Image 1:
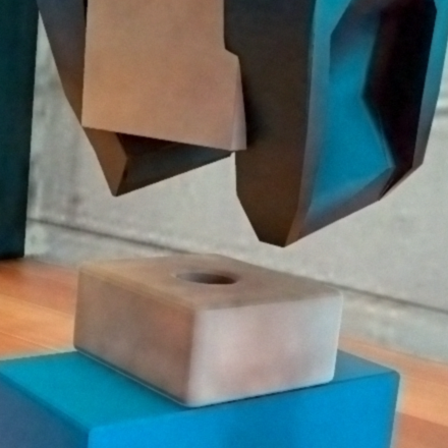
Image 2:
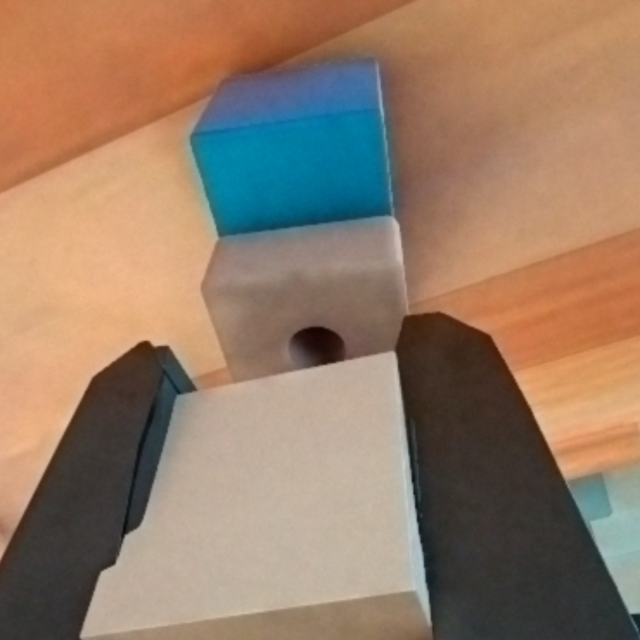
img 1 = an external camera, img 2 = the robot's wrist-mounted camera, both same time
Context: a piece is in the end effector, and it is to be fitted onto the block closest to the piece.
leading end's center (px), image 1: x=220, y=135
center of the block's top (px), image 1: x=208, y=275
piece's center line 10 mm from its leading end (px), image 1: x=226, y=65
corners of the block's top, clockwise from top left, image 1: x=72, y=260, x=216, y=250, x=351, y=291, x=197, y=307
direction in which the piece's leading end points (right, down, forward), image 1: [-0.06, 0.97, 0.23]
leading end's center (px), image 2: x=308, y=452
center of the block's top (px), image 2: x=315, y=349
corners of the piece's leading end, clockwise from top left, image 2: x=155, y=398, x=394, y=349, x=437, y=497, x=242, y=529
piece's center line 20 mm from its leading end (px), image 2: x=299, y=598
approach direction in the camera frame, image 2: [0.01, -0.63, 0.78]
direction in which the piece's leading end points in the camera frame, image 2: [-0.01, -0.65, 0.76]
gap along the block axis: 20.9 mm
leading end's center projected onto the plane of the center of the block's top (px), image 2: x=316, y=350
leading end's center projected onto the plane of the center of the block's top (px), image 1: x=207, y=275
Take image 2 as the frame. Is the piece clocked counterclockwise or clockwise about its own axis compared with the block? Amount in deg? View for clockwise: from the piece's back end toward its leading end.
counterclockwise, 7°
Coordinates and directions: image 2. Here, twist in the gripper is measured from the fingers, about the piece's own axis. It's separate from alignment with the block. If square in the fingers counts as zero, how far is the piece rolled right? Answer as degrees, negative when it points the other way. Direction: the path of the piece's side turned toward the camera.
-6
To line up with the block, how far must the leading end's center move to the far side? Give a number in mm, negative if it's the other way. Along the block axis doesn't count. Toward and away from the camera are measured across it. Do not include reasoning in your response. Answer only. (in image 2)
-0.2
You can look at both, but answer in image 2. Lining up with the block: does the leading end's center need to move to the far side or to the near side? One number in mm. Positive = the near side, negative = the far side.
0.2
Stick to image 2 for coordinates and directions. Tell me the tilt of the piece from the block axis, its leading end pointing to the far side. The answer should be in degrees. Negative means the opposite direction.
-1
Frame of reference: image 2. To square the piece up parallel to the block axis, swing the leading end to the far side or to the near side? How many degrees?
far side, 1°
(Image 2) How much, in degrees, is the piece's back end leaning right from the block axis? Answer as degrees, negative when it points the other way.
1
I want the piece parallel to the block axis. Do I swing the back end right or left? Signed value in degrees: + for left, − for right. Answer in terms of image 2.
1
